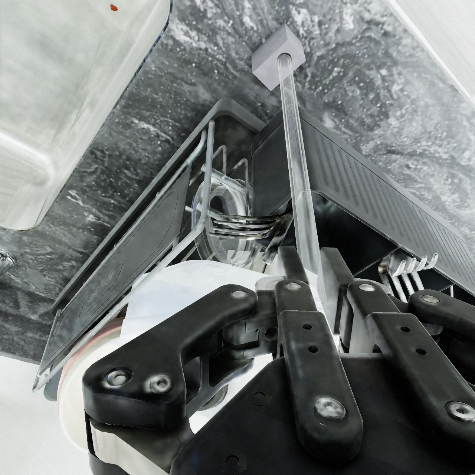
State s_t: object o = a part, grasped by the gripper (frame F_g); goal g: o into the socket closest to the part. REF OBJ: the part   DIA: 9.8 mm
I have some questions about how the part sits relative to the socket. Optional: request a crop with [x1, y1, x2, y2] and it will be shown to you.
[230, 0, 330, 100]
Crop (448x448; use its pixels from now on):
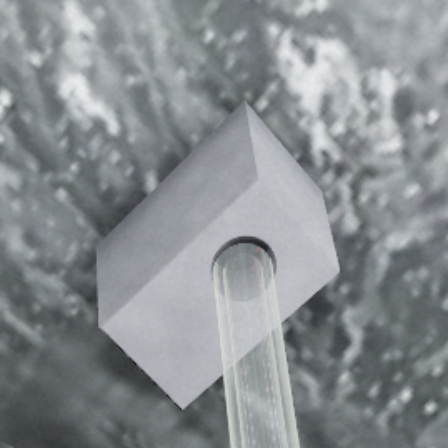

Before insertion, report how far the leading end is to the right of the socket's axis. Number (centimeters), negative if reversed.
0.0

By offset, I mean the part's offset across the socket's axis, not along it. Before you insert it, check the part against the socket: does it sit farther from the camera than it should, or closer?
Closer

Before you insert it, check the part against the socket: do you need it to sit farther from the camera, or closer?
Farther

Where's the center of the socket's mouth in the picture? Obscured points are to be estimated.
x=243, y=269

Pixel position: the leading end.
x=242, y=272

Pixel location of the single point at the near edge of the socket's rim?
x=238, y=236

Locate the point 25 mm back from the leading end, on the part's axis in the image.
x=252, y=347

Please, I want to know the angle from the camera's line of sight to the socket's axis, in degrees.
25°

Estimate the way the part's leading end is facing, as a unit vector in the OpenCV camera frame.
[0.02, -0.77, 0.64]

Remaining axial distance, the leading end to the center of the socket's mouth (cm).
1.0 cm

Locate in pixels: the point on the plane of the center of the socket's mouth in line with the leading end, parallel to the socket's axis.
x=238, y=244
